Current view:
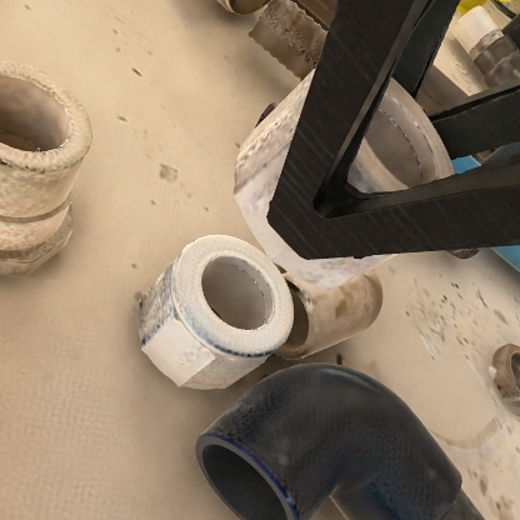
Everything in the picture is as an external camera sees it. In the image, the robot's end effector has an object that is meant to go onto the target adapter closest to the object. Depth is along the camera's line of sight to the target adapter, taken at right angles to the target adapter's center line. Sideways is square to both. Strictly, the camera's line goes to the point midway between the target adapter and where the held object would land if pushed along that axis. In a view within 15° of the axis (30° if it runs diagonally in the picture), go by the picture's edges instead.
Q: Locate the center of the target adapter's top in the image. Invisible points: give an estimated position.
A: x=238, y=292
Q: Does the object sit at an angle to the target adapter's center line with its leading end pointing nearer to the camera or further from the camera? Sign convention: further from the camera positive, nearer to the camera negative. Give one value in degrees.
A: -2
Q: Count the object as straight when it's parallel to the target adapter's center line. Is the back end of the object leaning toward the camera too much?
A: No
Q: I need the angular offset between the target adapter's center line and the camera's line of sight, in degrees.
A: 43 deg
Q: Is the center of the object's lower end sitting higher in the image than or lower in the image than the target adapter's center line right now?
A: Higher
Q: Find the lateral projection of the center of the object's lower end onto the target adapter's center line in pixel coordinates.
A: x=318, y=219
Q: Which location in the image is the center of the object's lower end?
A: x=302, y=210
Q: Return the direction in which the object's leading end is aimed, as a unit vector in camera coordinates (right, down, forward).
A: [-0.60, 0.38, 0.70]
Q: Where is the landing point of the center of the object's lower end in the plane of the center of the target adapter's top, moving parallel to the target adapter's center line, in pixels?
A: x=224, y=286
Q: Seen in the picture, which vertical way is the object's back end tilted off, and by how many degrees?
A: Down, 6°
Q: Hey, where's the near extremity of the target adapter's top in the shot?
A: x=198, y=330
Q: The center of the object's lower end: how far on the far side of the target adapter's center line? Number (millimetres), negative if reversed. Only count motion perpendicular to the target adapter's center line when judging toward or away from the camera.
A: -2.2
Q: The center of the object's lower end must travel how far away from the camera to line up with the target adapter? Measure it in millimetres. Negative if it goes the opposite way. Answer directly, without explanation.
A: 2.2
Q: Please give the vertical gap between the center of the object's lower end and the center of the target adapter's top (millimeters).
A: 35.7 mm
